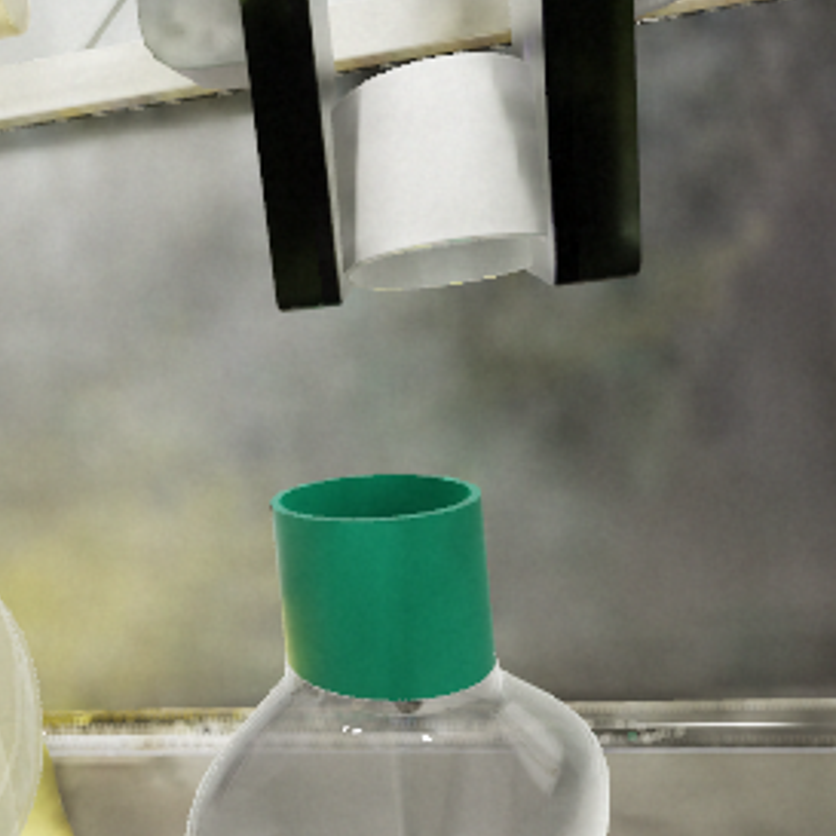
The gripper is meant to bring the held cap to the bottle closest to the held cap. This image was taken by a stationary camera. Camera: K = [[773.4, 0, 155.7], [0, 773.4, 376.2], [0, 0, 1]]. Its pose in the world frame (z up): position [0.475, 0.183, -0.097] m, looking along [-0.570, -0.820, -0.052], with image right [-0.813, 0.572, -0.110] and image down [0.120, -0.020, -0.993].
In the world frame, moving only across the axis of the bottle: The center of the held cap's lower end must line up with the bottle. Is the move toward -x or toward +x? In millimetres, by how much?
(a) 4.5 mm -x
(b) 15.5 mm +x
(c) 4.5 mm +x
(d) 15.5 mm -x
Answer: b
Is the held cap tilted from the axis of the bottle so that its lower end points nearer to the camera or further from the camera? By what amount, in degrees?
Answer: Nearer, 10°
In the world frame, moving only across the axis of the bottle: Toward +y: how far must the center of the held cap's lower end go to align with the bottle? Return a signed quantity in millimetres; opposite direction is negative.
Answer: -0.3
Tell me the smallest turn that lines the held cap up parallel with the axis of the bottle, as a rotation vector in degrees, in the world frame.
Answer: [-6, 7, 0]
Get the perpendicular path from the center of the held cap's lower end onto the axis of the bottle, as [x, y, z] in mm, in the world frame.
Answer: [15.5, -0.3, 0.0]
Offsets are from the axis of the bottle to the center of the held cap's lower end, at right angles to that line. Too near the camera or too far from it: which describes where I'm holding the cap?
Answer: Too far from it.
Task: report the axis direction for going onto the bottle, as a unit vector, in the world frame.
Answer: [0.00, 0.00, -1.00]
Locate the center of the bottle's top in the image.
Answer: [372, 494]
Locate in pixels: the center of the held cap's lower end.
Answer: [447, 266]
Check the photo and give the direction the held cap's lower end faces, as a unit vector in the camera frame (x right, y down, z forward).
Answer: [0.07, 0.99, -0.11]
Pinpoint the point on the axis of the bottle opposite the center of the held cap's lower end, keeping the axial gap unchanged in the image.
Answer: [350, 272]
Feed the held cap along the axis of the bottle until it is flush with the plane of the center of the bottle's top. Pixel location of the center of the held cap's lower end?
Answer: [465, 466]
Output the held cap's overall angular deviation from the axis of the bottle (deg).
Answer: 10°
